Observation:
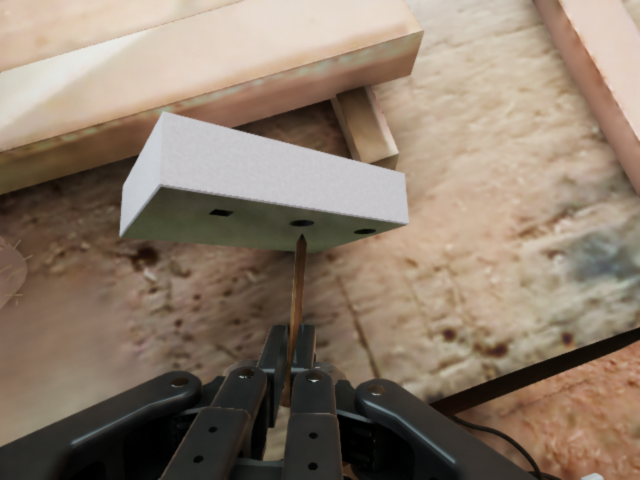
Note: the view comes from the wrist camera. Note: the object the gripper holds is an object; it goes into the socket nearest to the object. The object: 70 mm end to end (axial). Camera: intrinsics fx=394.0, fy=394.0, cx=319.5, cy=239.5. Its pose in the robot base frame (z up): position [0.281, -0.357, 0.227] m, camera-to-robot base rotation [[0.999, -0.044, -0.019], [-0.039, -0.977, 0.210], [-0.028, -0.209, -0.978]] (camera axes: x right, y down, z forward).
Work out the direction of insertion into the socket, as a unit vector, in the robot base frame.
[0.00, 1.00, 0.00]

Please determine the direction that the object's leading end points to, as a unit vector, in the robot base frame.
[0.11, 0.99, 0.12]

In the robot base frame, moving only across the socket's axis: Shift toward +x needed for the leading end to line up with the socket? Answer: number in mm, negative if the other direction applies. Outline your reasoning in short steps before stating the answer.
Move to the right ≈ -0.2 mm, along [1.00, 0.00, -0.07]
Move away from the viewer ≈ -5.8 mm, along [-0.07, 0.00, -1.00]
x: -0.2 × 1.0 + -5.8 × -0.07 = 0.2 mm
=> 0.2

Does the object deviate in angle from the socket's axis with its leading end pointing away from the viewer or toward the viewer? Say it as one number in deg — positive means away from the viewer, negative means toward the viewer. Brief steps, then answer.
If it were straight, the object would be seen about 77° from end-on
It's seen about 84° from end-on
Its back end leans 84 - 77 = 7° away from the viewer, so its leading end points toward the viewer
=> -7

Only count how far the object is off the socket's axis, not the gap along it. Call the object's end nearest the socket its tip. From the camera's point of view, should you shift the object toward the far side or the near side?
The near side

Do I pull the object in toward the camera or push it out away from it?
Pull it in toward the camera, 5.8 mm.

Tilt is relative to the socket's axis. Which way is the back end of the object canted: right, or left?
It's canted left.

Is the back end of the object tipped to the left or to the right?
left
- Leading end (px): (302, 233)
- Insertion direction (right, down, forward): [-0.04, -0.98, 0.21]
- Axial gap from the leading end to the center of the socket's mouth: 2.7 mm
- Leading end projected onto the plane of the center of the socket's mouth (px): (302, 226)
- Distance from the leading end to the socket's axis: 5.8 mm
